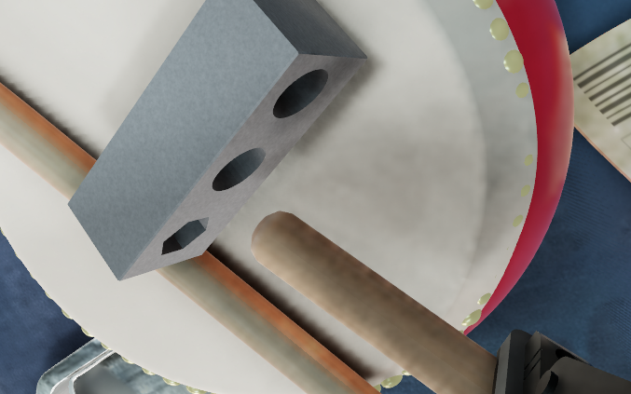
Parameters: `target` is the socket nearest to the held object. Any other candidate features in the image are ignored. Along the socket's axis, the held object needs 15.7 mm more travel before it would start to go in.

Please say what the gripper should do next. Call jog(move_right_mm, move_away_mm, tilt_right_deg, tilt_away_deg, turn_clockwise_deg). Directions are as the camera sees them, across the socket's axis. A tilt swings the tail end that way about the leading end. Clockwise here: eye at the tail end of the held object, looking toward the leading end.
jog(4.9, -3.2, -16, 0, 0)
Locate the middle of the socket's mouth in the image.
(239, 169)
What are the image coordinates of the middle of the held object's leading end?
(260, 227)
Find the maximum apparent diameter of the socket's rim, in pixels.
65 px
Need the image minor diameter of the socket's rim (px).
23 px
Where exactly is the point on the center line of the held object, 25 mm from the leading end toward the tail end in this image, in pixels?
(335, 281)
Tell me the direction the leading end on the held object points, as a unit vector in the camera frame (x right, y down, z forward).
[-0.81, -0.53, 0.23]
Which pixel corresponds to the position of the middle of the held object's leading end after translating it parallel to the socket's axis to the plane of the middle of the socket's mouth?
(227, 183)
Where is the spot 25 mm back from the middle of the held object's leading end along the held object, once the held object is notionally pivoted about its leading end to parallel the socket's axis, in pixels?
(317, 301)
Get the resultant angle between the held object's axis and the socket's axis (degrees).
16°
